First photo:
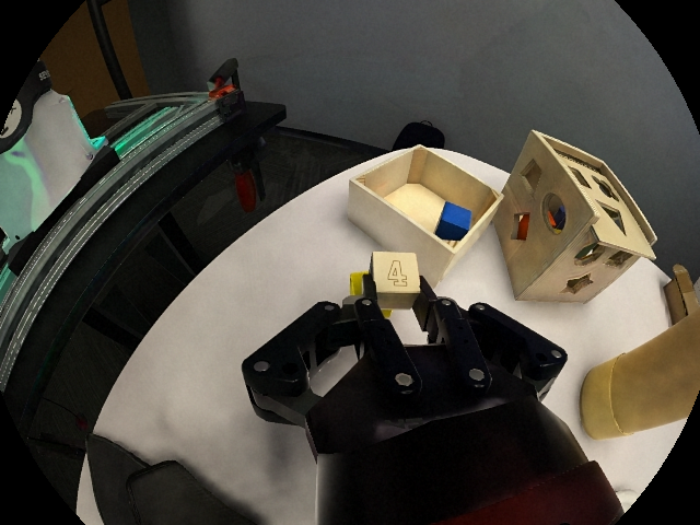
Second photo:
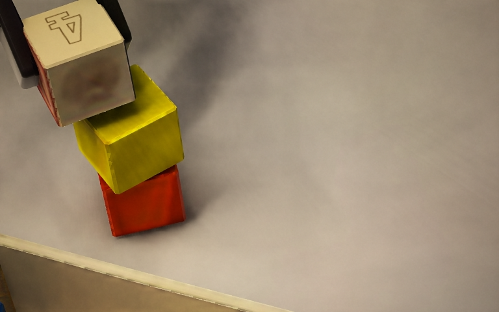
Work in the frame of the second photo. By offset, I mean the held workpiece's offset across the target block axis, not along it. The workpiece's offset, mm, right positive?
-12.1 mm

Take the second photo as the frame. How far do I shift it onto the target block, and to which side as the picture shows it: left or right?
12.1 mm to the right

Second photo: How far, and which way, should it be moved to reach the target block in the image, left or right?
12.1 mm right

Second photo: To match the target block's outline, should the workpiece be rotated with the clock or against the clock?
against

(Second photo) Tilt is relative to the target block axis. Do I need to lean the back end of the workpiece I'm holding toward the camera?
Yes.

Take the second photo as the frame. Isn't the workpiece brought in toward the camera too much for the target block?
No

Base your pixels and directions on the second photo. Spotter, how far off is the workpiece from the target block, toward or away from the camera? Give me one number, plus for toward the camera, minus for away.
-3.6 mm

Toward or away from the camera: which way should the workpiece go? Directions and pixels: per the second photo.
Toward the camera
